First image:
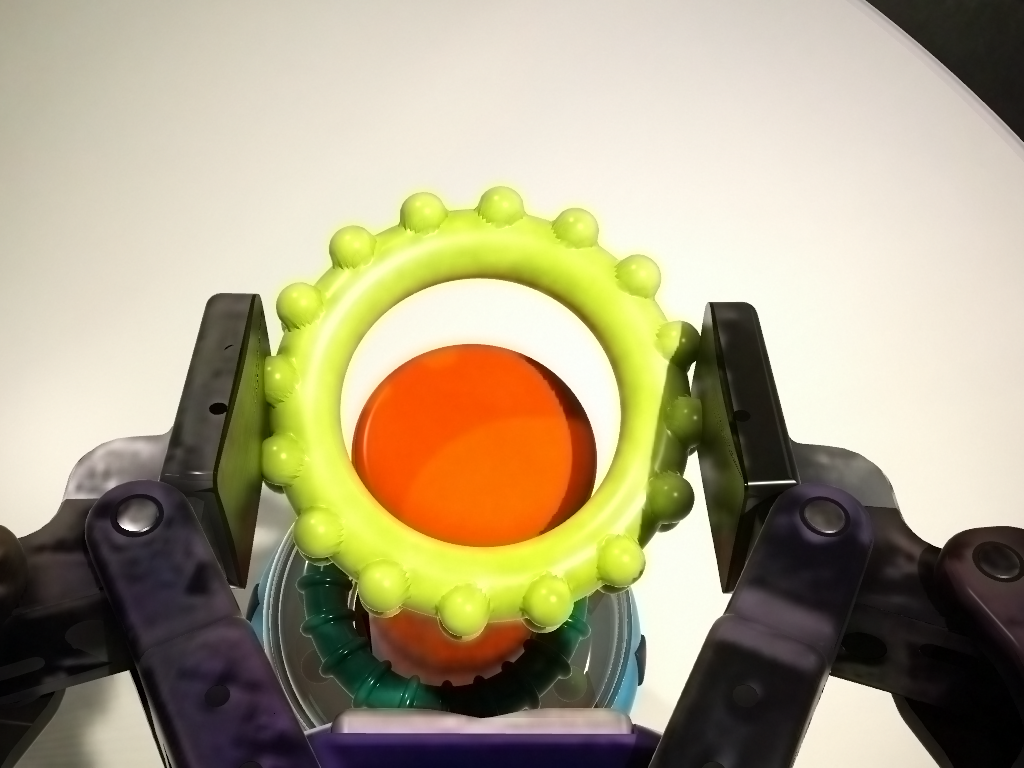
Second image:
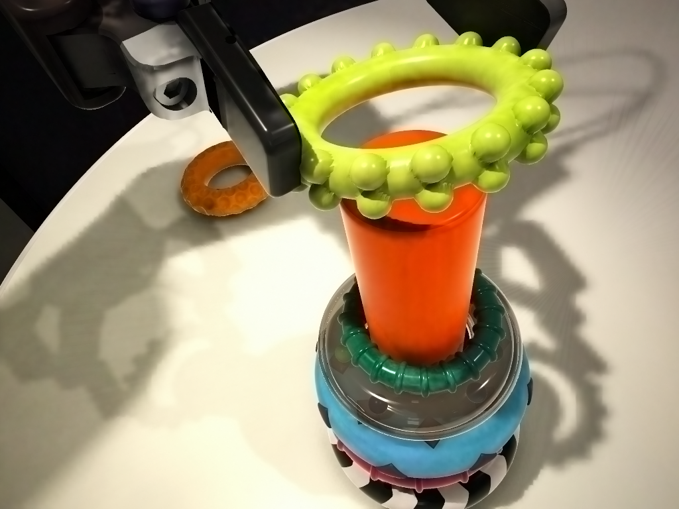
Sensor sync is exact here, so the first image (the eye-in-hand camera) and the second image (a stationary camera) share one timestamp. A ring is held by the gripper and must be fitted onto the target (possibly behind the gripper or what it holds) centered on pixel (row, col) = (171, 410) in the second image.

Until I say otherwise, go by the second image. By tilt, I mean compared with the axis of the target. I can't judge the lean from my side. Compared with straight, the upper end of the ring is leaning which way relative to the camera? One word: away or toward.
away
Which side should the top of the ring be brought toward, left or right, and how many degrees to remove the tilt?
Right, 5.2°
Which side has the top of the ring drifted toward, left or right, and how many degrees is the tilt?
Left, 5.2°
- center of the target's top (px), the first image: (476, 445)
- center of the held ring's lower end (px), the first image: (480, 420)
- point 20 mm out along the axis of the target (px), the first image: (484, 391)
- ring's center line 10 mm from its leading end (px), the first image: (482, 404)
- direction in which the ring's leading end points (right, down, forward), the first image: [-0.05, 0.26, 0.97]
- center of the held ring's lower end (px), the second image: (408, 140)
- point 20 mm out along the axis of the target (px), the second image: (407, 106)
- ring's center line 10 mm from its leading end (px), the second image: (403, 102)
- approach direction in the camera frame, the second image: [0.15, 0.61, 0.78]
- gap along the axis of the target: 10.1 mm
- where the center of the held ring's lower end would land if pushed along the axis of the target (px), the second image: (409, 171)
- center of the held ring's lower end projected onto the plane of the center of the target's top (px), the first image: (476, 446)
